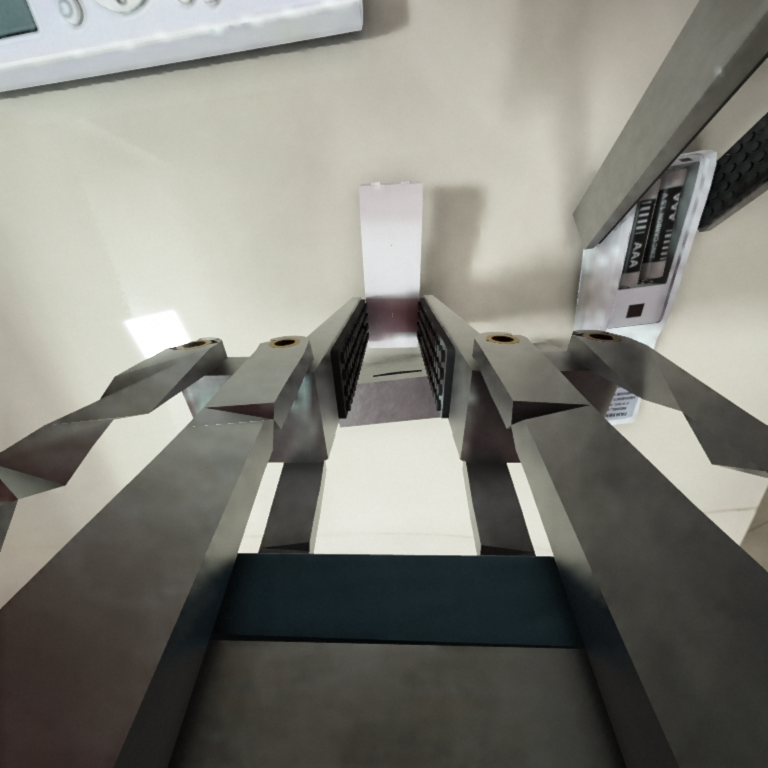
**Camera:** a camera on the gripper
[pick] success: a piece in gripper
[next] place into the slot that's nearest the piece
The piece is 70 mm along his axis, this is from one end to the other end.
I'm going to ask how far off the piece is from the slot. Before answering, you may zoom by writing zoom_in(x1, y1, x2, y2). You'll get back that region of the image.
zoom_in(240, 130, 520, 410)
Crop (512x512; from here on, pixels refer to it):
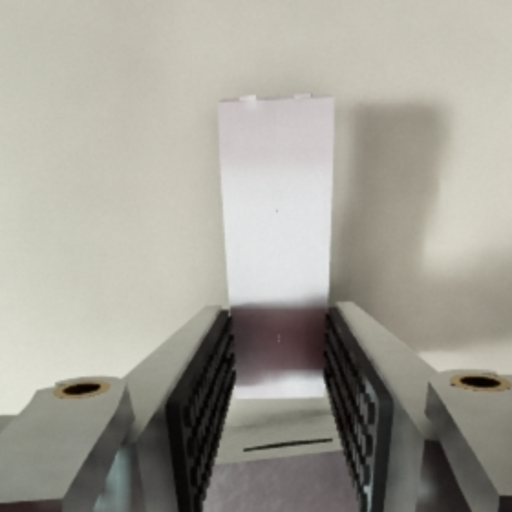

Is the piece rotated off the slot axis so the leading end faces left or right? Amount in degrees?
6 degrees left

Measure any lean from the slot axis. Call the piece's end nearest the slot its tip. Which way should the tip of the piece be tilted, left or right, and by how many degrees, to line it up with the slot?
Right, 6 degrees

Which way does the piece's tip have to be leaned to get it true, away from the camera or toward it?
Toward

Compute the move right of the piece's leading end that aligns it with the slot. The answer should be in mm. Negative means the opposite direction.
1

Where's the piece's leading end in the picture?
(279, 396)

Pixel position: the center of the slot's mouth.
(287, 444)

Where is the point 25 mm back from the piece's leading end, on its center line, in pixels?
(278, 306)

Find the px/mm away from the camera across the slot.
1.1

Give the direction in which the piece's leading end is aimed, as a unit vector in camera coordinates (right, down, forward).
[0.03, 0.88, 0.48]

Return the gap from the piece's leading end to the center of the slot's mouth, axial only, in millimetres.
14

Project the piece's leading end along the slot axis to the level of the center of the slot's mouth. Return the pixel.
(285, 441)

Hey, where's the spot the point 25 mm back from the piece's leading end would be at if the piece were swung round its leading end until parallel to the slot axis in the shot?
(268, 306)
